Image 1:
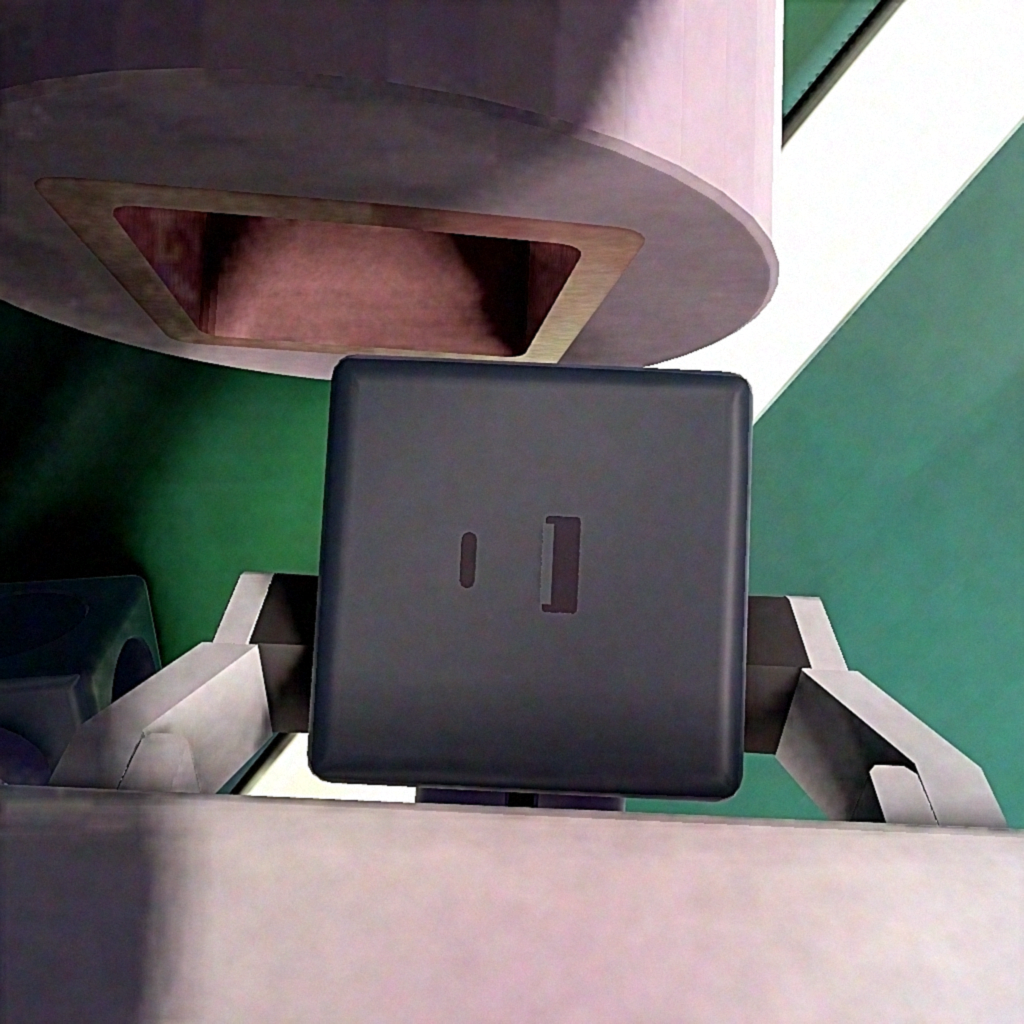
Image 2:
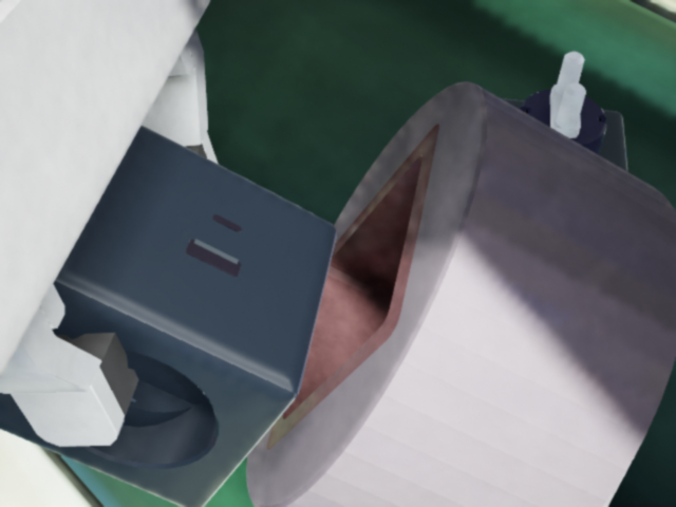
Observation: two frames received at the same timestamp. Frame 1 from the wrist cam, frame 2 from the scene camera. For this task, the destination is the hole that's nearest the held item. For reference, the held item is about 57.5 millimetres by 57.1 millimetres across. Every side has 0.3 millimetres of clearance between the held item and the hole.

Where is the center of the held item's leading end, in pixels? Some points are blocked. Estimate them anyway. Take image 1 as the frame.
[538, 396]

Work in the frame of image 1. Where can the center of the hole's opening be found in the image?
[360, 297]

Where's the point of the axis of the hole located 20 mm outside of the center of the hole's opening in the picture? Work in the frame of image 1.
[353, 428]

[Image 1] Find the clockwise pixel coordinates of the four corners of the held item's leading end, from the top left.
[339, 344], [748, 364], [677, 432], [392, 418]

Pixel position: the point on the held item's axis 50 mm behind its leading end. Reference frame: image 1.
[524, 708]

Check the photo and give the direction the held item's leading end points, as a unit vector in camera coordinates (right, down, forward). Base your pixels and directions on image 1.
[0.05, -1.00, 0.08]

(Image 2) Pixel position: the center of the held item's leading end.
[274, 370]

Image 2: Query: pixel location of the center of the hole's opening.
[352, 287]

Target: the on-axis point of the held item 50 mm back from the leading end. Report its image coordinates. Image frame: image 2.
[85, 281]

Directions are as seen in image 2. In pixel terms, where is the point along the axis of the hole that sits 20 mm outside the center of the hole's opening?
[285, 253]

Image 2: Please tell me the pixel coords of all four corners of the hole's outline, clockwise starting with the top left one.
[425, 149], [387, 320], [280, 423], [326, 264]

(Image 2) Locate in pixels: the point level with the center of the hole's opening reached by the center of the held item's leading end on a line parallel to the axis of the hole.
[315, 389]

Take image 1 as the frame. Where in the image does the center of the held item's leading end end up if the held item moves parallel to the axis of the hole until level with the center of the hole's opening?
[541, 326]

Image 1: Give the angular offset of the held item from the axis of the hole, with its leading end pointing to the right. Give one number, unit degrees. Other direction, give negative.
0.4

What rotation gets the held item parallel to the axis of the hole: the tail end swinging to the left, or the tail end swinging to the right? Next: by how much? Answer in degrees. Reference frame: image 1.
Right, 0.4°

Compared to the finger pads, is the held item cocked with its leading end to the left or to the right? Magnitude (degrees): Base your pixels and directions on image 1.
Right, 0.3°

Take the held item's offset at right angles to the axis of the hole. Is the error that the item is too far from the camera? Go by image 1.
Yes

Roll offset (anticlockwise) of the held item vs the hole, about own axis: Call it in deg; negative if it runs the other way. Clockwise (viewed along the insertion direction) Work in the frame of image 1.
7.5

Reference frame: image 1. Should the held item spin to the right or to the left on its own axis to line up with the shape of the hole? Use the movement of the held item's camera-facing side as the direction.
Right
